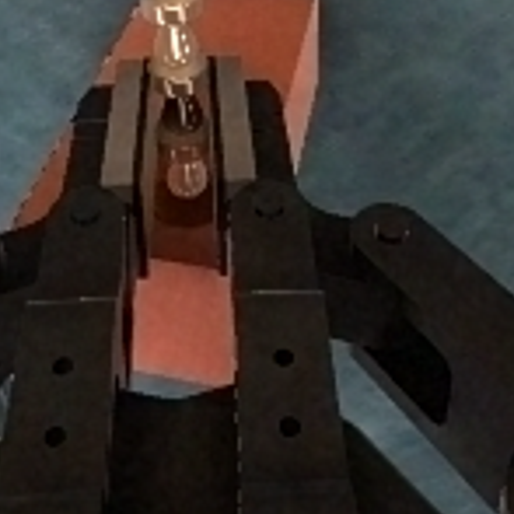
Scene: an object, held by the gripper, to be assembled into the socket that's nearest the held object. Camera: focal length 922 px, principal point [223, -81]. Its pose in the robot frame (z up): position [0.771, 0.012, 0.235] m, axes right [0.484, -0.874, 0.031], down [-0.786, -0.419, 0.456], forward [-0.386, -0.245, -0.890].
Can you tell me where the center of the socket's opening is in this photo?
[190, 198]
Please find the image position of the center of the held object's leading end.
[187, 187]
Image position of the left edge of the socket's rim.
[152, 201]
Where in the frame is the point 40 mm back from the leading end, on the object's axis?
[175, 30]
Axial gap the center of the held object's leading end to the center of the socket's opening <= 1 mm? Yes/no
yes
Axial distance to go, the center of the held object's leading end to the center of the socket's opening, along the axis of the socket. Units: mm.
0.2 mm
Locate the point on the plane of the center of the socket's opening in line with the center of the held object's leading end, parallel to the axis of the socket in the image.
[188, 188]
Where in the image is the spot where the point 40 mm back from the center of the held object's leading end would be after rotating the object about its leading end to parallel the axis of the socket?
[176, 27]
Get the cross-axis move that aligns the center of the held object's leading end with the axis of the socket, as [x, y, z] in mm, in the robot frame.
[0.2, -0.4, 2.8]
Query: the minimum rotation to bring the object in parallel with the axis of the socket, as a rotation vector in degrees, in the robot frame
[-1, 1, 0]
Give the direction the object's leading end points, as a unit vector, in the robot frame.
[-0.85, -0.52, -0.03]
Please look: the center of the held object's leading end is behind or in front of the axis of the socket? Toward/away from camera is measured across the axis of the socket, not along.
behind
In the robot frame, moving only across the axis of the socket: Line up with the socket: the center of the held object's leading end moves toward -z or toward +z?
+z
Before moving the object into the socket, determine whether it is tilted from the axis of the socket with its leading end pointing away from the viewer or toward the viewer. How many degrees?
away, 2°
